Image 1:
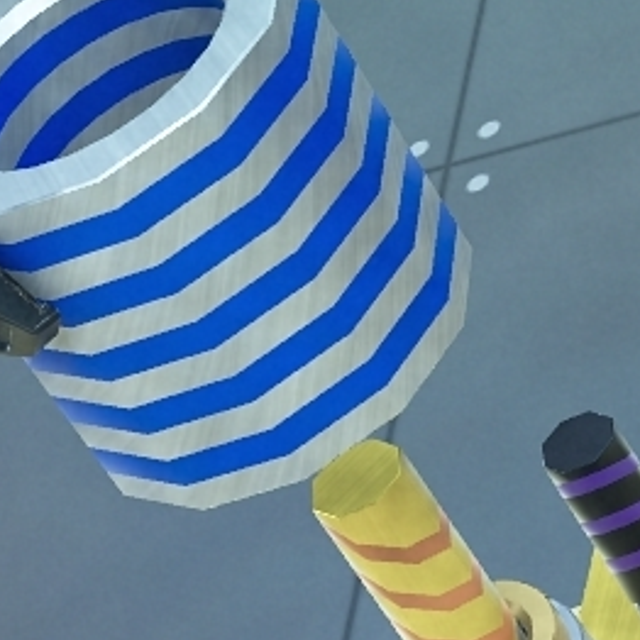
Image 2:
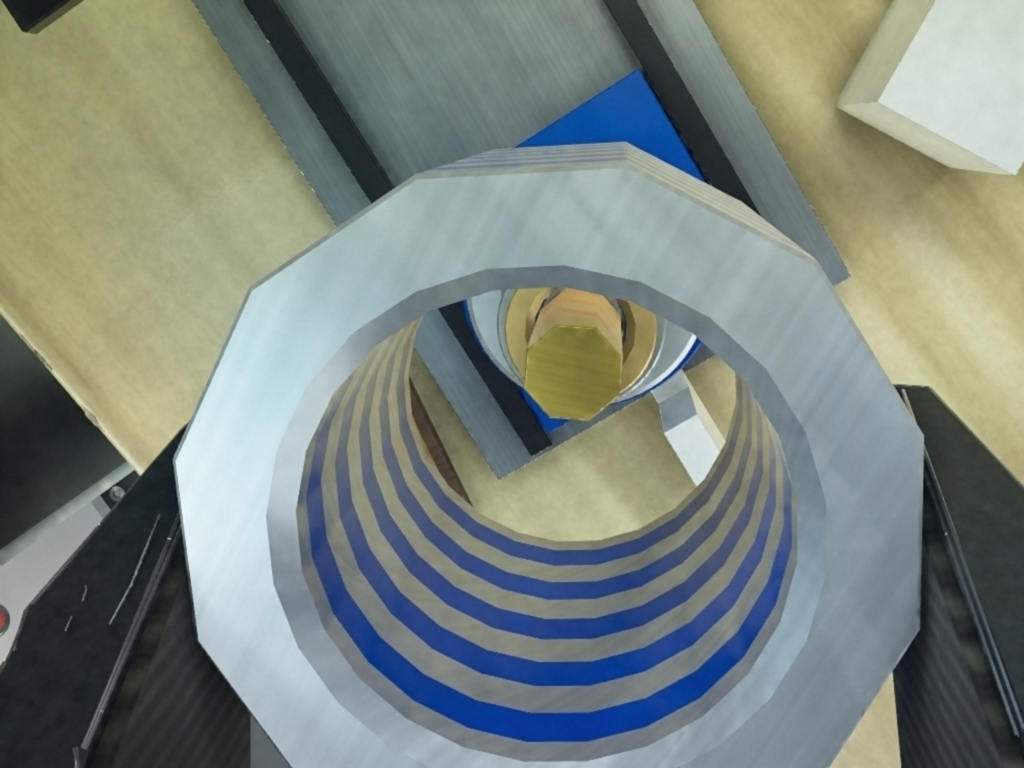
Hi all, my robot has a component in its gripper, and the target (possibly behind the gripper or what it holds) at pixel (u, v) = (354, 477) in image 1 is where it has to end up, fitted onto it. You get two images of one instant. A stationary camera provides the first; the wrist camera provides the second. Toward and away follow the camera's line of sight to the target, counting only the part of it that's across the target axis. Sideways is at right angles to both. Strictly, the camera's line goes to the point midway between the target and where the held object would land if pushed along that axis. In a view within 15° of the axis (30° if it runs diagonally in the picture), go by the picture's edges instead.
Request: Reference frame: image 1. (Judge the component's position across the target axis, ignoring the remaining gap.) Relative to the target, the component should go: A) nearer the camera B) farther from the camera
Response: B

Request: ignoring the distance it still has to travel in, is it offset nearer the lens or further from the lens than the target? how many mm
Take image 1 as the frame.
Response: nearer the lens, 3.6 mm

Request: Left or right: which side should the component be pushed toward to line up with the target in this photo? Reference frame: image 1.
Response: left

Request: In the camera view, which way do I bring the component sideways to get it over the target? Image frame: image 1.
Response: To the left
